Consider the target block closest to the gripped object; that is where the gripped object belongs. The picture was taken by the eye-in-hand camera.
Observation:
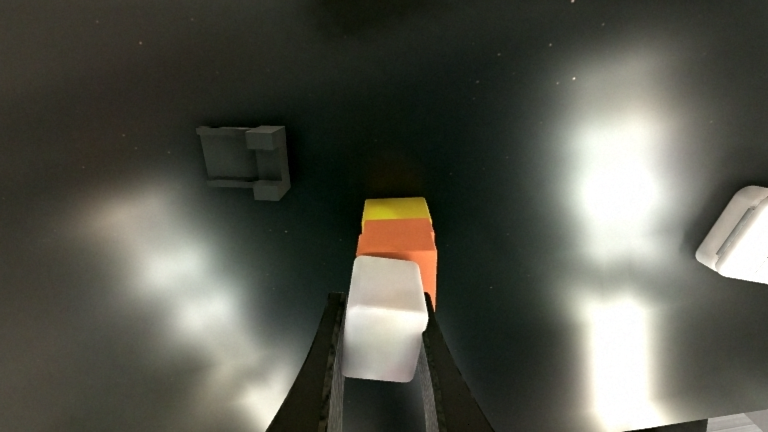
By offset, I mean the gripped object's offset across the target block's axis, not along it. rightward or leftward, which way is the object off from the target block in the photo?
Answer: leftward
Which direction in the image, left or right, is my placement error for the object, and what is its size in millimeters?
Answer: Left, 6.4 mm
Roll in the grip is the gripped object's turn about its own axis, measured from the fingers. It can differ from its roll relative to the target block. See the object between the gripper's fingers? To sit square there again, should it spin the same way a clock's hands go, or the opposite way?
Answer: It should spin the opposite way to a clock's hands, by 9°.
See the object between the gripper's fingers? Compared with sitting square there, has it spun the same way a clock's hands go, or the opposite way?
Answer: It has spun the same way as a clock's hands, by 9°.
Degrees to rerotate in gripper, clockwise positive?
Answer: -9°
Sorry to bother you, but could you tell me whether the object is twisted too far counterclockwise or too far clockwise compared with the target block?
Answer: Clockwise
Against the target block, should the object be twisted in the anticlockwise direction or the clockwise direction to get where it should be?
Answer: anticlockwise
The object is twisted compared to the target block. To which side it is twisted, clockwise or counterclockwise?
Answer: Clockwise
